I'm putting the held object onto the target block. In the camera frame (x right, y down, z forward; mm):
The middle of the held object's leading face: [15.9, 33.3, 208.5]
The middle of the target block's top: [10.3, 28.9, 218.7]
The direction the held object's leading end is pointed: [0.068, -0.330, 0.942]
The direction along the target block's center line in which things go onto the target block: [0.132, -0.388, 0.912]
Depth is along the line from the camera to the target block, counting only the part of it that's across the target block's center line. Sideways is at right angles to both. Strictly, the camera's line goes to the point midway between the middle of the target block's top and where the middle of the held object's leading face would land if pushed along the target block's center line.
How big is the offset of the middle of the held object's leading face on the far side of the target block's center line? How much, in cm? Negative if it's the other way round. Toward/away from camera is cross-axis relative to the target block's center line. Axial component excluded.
-0.07
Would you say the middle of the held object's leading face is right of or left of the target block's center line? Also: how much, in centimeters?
Right, 0.69 cm
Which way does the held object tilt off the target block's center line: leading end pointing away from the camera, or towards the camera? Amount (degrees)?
Away, 4 degrees
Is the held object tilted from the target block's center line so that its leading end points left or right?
Left
